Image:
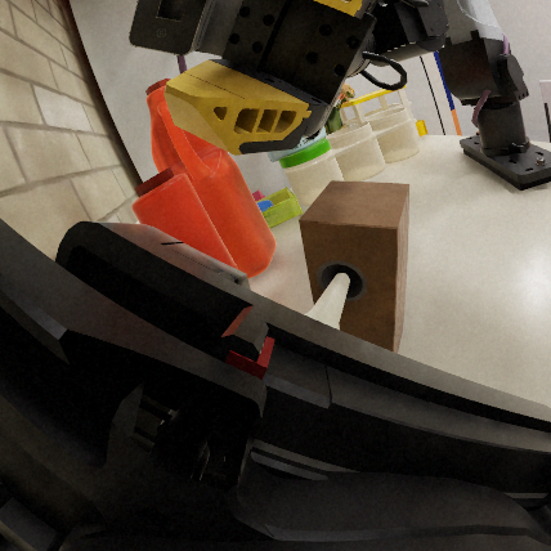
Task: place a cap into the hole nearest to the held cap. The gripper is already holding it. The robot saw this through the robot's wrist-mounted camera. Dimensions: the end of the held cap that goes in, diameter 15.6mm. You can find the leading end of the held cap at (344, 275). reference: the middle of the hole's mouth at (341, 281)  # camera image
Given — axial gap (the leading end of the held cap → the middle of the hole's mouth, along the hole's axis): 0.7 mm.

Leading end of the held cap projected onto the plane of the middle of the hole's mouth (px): (344, 274)
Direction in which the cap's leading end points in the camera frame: [0.38, -0.70, 0.60]
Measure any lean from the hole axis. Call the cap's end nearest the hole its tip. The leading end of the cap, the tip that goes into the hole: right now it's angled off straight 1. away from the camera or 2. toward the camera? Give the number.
2
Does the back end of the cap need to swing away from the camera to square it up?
No
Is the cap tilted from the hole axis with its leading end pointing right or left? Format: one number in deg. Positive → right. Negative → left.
0
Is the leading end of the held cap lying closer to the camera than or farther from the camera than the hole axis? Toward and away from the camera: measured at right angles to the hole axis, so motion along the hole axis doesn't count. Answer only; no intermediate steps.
Closer
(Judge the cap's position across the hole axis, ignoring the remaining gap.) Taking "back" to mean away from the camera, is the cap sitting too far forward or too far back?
too far forward
